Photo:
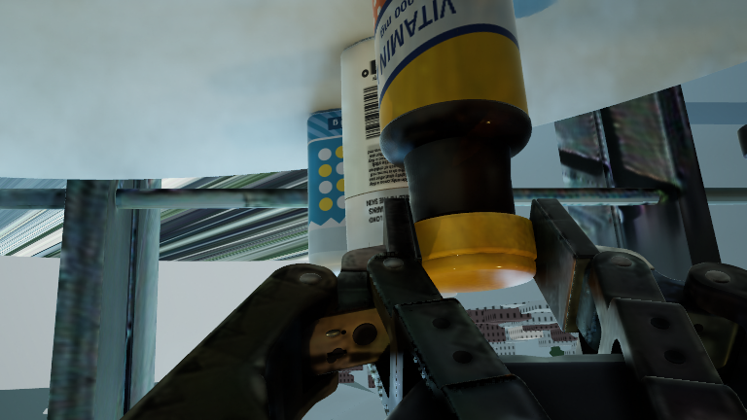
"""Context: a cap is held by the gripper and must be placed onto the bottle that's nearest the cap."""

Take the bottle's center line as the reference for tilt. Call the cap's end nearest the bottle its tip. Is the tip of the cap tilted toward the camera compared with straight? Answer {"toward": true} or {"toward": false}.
{"toward": false}
